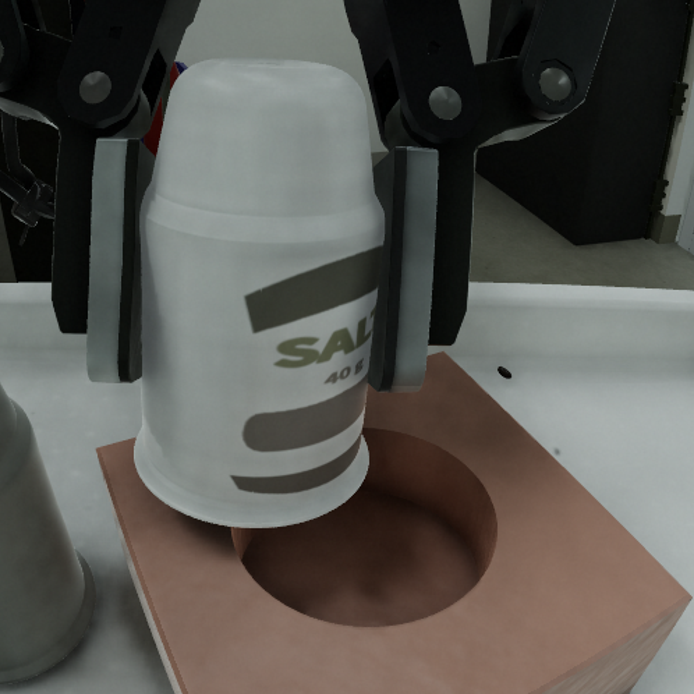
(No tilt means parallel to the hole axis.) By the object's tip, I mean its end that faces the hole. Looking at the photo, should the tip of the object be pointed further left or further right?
It should be pointed further right.
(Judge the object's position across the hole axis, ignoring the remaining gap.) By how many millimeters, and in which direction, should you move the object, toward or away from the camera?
11.5 mm toward the camera
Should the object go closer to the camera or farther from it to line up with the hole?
Closer
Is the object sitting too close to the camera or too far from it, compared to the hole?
Too far
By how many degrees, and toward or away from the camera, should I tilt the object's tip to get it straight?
7 degrees, away from the camera.
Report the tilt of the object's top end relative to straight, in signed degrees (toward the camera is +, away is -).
-7°
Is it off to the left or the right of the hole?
left
